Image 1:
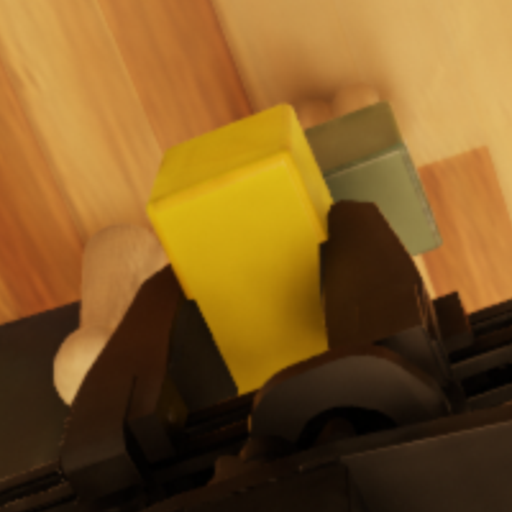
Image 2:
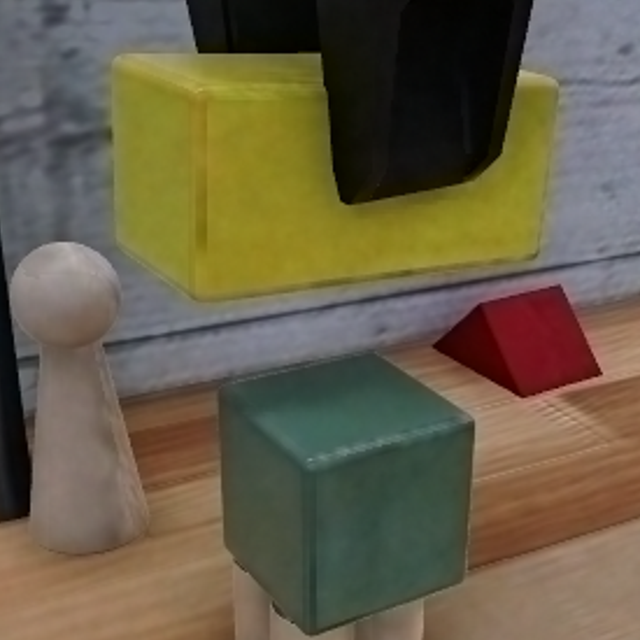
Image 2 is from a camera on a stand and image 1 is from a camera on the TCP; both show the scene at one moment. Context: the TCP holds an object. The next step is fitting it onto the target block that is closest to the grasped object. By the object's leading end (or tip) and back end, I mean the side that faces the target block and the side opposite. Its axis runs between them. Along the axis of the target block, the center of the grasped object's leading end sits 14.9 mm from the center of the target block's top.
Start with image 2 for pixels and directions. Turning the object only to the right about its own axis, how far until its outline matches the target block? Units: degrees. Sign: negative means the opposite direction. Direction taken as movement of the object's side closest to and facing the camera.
-1
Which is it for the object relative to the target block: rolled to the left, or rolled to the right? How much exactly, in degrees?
1° right
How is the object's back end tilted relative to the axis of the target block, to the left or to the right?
Right
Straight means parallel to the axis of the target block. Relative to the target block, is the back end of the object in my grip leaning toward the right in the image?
Yes
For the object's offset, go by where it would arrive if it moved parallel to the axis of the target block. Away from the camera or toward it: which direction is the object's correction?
Toward the camera.
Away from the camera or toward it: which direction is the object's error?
Away from the camera.
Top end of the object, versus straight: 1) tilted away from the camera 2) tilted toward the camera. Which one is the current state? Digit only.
1
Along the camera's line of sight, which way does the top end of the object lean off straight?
Away from the camera
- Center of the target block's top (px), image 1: (366, 218)
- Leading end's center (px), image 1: (281, 247)
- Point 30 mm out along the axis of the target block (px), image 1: (382, 292)
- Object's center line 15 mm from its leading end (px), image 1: (280, 283)
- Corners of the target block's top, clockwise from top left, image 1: (284, 187), (405, 143), (446, 249), (328, 291)
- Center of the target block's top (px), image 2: (343, 398)
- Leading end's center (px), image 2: (335, 257)
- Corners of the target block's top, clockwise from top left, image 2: (211, 381), (375, 346), (481, 416), (304, 463)
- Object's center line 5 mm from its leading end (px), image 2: (336, 225)
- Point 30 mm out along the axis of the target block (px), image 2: (345, 197)
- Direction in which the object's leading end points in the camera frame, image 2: [-0.08, 0.91, 0.41]
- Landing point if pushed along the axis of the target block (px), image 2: (334, 345)
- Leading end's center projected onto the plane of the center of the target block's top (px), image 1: (279, 213)
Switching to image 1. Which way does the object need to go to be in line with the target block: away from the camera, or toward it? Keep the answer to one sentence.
It needs to go away from the camera.
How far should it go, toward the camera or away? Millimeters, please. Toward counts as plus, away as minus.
-4 mm
